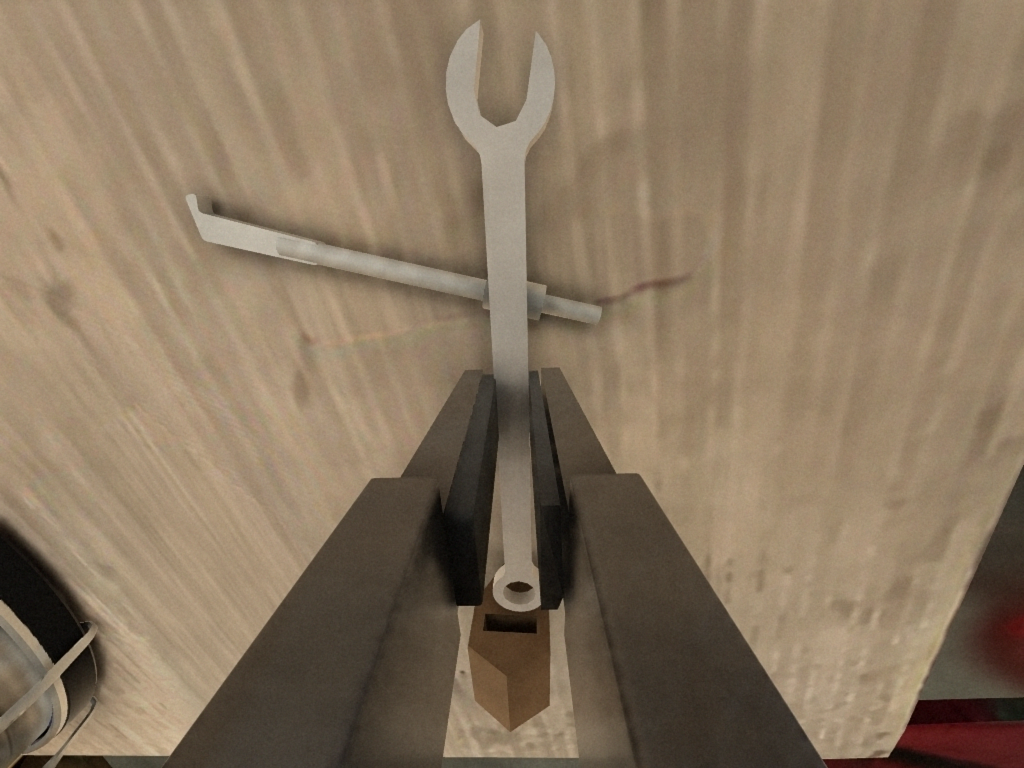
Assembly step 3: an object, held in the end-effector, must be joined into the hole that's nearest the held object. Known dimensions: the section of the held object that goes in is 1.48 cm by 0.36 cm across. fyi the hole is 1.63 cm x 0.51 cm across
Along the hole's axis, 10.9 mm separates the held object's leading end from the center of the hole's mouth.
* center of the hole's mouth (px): (510,623)
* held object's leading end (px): (520,605)
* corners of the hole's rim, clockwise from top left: (485,613), (536,616), (536,633), (482,630)
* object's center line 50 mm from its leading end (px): (513,458)
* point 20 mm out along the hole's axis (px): (507,578)
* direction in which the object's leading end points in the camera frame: [0.04, 0.93, 0.36]
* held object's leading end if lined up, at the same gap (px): (508,599)
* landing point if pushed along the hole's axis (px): (521,629)
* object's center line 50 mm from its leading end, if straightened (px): (514,462)
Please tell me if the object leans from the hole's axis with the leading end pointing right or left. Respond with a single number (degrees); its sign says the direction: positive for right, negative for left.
0
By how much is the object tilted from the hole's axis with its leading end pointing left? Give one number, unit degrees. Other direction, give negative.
0
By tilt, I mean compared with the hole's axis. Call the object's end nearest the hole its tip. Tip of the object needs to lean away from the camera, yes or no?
Yes
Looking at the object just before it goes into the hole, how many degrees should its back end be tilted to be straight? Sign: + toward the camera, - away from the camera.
+2°
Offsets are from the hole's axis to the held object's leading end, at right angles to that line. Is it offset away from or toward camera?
Toward
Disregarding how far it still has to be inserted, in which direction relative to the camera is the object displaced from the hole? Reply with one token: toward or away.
toward
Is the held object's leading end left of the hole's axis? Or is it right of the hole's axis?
right
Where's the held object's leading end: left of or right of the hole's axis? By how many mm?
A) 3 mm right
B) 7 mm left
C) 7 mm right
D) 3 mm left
A
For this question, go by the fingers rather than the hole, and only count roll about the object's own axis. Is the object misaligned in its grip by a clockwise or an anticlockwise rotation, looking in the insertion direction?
Clockwise
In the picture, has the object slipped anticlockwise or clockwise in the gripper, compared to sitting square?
clockwise
